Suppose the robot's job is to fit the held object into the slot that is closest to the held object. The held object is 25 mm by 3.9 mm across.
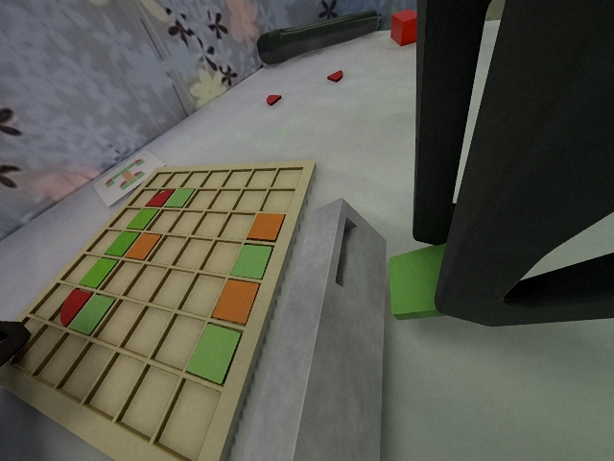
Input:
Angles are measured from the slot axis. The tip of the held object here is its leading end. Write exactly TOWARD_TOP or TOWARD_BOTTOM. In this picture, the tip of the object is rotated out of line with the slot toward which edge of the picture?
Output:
TOWARD_BOTTOM

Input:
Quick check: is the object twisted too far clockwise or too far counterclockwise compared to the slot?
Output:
clockwise

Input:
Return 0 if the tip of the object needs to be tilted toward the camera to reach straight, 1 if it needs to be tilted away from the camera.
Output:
1

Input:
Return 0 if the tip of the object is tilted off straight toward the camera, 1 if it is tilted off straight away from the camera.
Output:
0

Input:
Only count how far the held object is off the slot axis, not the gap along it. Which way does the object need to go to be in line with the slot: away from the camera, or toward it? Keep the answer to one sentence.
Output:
It needs to go toward the camera.

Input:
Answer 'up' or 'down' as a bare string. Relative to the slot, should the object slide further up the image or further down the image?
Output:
up

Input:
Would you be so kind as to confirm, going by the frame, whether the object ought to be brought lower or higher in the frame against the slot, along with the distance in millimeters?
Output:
Higher, 15.1 mm
